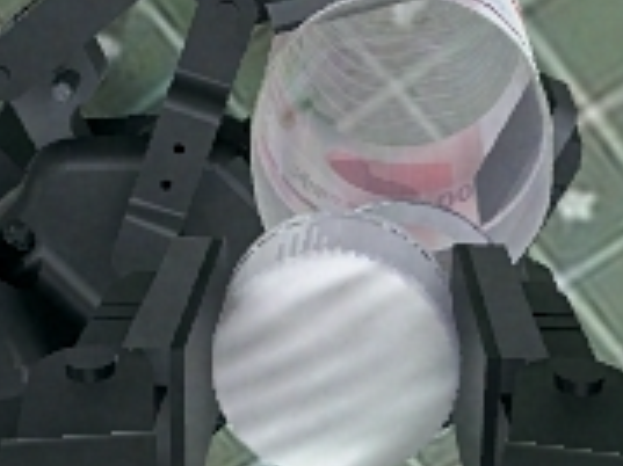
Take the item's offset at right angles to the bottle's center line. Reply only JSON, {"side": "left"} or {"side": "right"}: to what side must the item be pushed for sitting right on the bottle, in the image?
{"side": "right"}

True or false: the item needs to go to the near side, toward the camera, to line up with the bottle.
False

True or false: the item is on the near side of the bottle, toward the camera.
True

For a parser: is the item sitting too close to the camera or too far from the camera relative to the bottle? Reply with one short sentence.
It is too close to the camera.

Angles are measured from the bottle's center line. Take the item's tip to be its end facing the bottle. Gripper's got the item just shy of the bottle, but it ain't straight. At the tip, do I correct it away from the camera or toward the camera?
Toward

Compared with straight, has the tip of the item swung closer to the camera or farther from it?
farther

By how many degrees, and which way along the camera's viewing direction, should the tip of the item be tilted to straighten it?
12° toward the camera
